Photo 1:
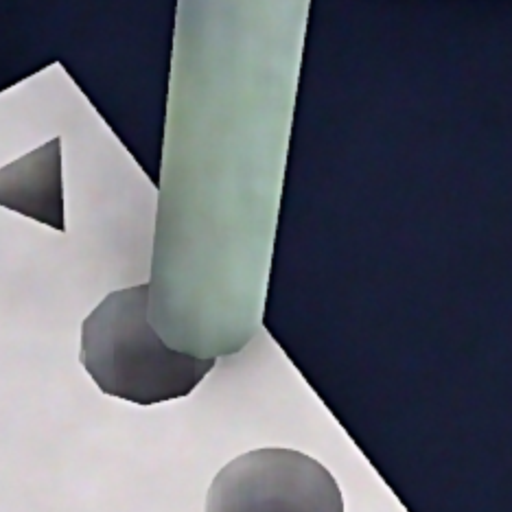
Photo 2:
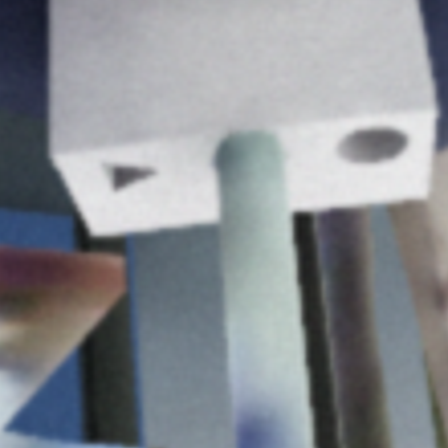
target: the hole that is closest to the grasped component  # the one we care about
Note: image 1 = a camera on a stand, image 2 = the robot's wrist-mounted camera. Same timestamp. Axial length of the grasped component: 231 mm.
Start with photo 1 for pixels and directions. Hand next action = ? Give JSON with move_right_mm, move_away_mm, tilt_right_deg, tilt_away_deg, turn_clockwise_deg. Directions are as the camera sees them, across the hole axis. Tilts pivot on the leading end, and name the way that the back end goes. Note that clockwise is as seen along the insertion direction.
{"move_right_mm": -6.2, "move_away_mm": -3.1, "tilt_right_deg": -4, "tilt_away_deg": -3, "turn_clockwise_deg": 0}
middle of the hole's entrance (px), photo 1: (148, 343)
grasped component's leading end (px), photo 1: (204, 309)
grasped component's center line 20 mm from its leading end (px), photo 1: (217, 203)
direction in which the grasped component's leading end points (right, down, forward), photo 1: [-0.10, 0.56, 0.82]
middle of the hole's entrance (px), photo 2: (248, 159)
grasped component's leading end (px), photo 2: (249, 149)
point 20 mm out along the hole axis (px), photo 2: (257, 253)
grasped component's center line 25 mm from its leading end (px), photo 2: (259, 265)
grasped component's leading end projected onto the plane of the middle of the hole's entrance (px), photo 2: (248, 142)
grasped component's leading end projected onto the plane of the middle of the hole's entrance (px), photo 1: (204, 316)
